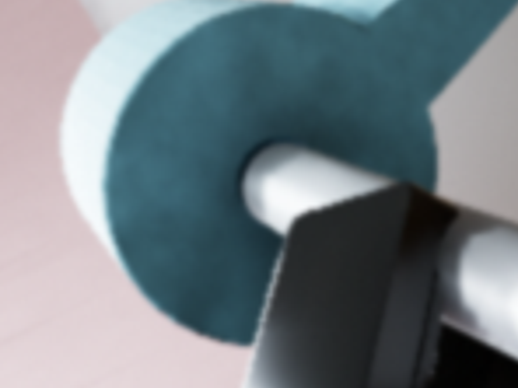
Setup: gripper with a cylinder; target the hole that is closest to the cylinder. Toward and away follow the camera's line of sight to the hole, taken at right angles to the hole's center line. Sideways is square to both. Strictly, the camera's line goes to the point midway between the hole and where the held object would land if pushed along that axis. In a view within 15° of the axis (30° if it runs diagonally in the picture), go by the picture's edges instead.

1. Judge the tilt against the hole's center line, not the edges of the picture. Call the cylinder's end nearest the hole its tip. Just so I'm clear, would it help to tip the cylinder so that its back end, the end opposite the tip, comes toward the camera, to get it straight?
Yes
